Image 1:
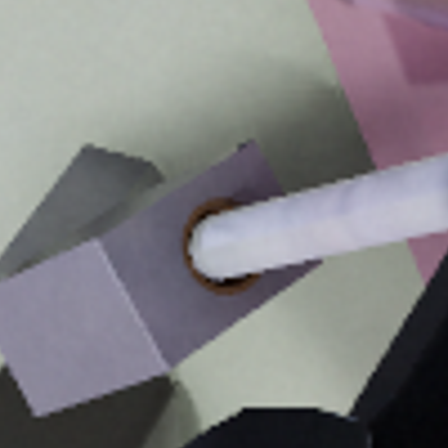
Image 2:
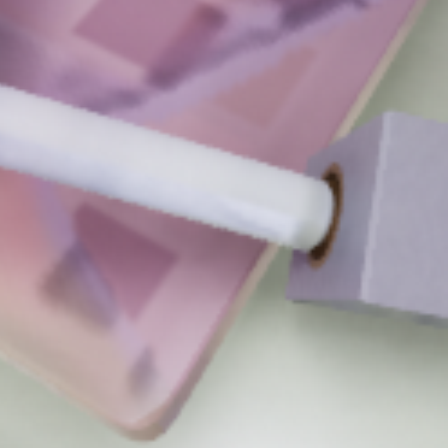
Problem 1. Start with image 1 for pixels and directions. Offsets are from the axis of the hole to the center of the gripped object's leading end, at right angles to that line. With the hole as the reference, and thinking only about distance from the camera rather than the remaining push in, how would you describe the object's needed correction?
Further from the camera
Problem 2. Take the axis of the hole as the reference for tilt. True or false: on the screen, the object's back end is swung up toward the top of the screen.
False
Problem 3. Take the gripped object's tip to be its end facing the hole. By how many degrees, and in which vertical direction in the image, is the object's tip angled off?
4° up
